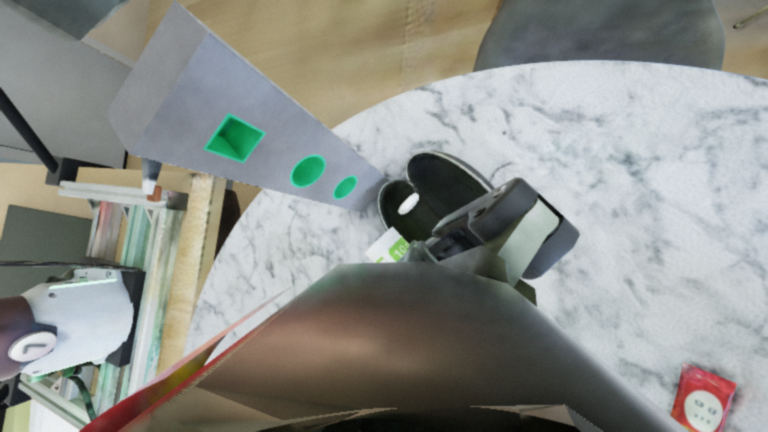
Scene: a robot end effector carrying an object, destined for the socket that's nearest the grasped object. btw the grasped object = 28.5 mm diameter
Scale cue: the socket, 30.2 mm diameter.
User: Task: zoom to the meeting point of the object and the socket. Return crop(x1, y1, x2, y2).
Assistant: crop(250, 110, 410, 270)
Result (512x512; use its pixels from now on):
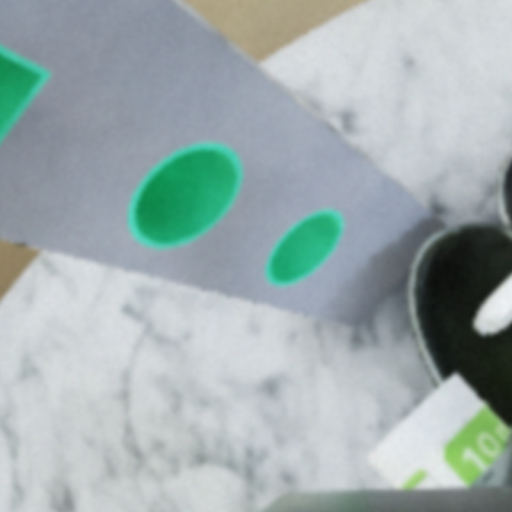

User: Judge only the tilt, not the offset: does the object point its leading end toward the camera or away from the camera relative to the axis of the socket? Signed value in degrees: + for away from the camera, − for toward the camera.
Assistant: -12

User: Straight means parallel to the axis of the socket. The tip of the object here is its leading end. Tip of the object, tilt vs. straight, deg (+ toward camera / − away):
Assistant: 12°

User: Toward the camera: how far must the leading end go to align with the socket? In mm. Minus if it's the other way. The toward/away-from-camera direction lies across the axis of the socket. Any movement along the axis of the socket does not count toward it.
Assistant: 2.3
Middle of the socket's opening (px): (188,197)
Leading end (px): (411,414)
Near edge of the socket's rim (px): (160,169)
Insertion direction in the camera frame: [-0.68, -0.68, 0.28]
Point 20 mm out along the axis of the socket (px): (234,246)
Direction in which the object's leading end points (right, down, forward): [-0.69, -0.72, 0.08]
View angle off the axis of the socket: 53°
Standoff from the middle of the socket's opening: 82.8 mm
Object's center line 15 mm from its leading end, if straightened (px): (456,461)
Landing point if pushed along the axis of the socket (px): (200,193)
